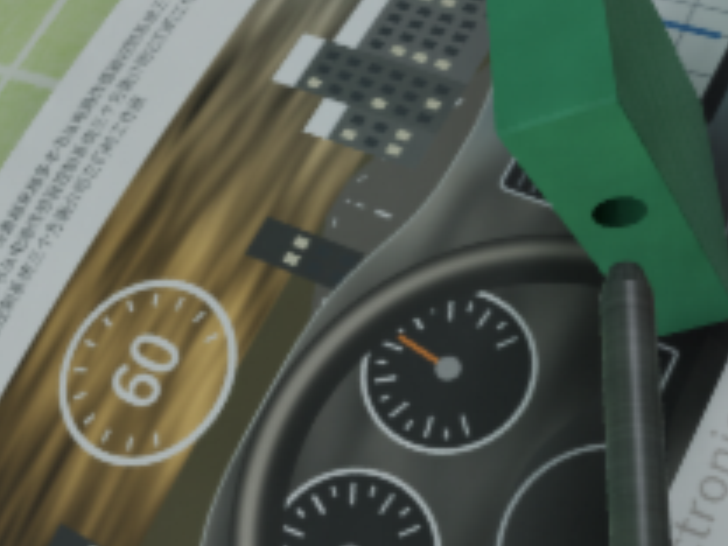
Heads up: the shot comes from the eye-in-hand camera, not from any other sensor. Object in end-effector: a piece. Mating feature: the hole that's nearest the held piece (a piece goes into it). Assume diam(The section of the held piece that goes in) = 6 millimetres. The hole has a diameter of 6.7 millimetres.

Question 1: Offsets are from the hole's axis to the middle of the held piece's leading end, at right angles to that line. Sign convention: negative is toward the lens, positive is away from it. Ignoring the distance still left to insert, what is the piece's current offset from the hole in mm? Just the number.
-1.7

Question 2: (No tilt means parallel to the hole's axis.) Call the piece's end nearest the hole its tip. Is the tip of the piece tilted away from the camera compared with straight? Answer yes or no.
yes

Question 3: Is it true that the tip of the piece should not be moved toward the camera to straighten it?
No

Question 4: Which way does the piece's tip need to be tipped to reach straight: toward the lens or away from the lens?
Toward the lens, by 11°.

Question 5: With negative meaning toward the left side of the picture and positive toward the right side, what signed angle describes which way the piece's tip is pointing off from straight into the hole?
+3°
